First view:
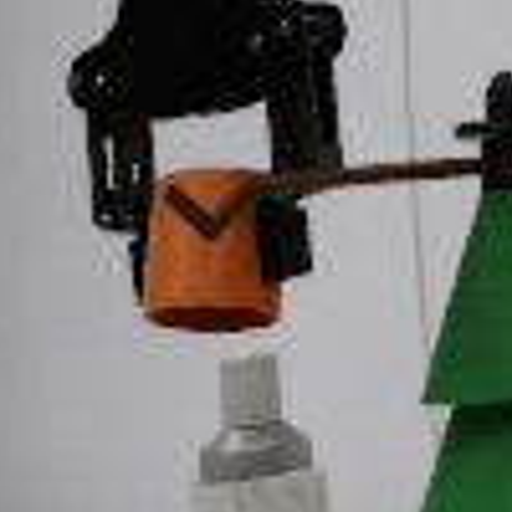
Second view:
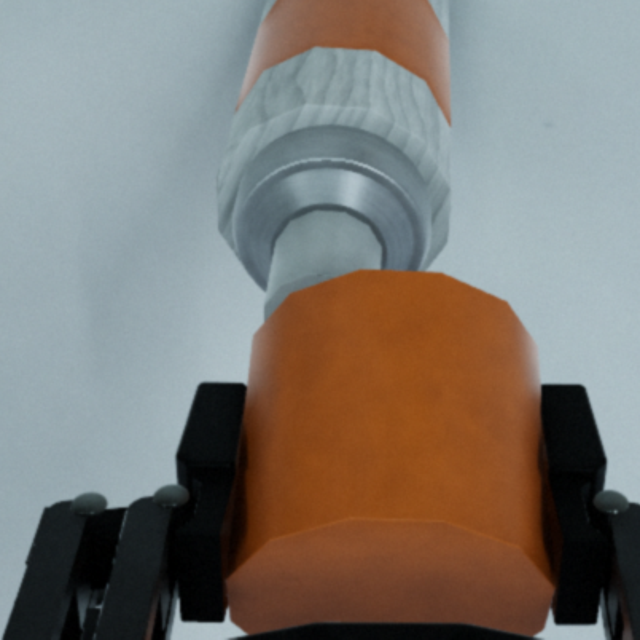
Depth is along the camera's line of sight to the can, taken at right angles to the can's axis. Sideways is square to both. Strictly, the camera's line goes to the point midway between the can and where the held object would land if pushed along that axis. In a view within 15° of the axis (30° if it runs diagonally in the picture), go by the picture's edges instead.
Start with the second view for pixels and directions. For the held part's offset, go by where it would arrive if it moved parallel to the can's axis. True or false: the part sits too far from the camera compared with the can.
False
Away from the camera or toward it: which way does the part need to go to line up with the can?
away
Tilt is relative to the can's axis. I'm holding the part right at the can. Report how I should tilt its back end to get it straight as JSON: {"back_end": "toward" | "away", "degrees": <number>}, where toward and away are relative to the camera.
{"back_end": "toward", "degrees": 14}
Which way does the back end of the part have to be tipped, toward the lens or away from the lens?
Toward the lens
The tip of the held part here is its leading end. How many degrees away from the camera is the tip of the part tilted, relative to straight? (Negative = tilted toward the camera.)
-14°
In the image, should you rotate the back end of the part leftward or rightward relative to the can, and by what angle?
Leftward, 2°
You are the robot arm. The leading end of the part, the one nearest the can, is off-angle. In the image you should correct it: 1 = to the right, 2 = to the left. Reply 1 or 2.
1
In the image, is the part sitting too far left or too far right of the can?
Right
